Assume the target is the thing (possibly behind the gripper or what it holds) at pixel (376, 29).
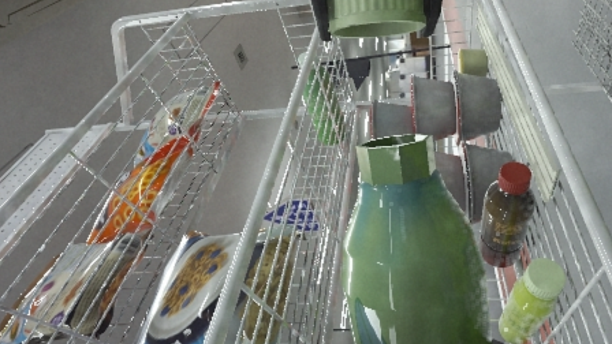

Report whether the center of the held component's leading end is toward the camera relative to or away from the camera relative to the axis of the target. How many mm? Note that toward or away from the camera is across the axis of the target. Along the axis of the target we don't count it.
Hard to tell from this view: probably between 4.0 mm toward and 8.0 mm away. I'd look again from closer, or from another side.

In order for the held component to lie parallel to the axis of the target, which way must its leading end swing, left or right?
right

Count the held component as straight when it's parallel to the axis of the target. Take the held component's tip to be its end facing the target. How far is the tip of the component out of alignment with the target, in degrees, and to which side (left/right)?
3 degrees, left

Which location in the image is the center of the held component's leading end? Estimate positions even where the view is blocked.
[394, 140]

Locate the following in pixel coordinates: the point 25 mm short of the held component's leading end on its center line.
[403, 207]

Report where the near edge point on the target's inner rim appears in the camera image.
[375, 22]

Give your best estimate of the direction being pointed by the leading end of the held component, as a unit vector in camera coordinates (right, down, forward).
[-0.14, -0.97, -0.18]

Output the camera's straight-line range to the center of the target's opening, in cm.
11.9 cm

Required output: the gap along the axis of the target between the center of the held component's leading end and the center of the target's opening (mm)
36.9

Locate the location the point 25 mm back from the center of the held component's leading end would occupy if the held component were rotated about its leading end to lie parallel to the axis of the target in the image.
[400, 207]

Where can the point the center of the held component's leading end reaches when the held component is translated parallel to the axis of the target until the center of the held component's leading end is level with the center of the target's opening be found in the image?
[384, 29]
